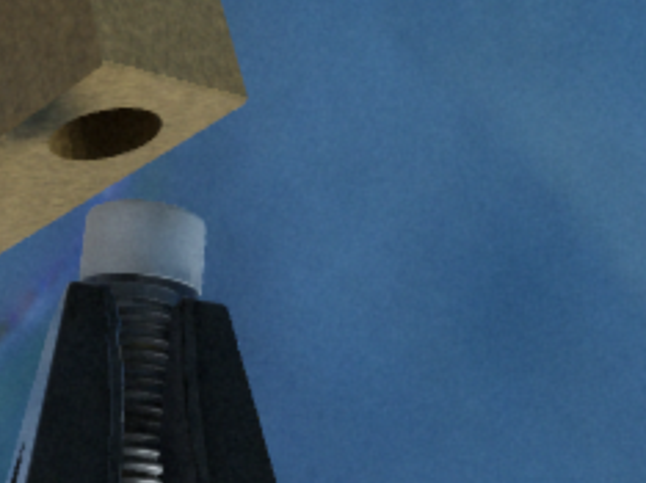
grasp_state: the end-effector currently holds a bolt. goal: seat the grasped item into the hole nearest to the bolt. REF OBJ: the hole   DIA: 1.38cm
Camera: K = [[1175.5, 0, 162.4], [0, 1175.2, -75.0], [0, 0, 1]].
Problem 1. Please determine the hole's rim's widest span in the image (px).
117 px

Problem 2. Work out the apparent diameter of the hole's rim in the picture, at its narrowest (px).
48 px

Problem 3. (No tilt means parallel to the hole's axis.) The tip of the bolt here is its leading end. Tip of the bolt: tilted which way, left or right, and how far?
17° to the right

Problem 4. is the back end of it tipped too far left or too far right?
left

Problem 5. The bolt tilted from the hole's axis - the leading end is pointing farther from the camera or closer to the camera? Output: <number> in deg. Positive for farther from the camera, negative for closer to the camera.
-3

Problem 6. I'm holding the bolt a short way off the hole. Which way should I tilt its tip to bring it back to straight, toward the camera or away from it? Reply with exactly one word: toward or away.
away

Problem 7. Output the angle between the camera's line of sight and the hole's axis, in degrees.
66°

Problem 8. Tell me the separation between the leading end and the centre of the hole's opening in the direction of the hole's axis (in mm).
13.3 mm

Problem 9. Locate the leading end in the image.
(146, 216)

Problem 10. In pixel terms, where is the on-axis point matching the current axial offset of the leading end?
(126, 241)

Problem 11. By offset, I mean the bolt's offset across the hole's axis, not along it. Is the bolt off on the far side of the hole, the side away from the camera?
No

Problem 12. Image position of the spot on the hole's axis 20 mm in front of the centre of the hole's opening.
(138, 300)

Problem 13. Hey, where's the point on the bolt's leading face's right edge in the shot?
(206, 220)

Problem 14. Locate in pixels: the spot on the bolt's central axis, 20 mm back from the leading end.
(127, 413)

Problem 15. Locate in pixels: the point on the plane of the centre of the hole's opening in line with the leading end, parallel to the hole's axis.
(123, 106)

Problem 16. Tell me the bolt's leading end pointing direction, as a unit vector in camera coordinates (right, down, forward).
[0.09, -0.86, 0.51]
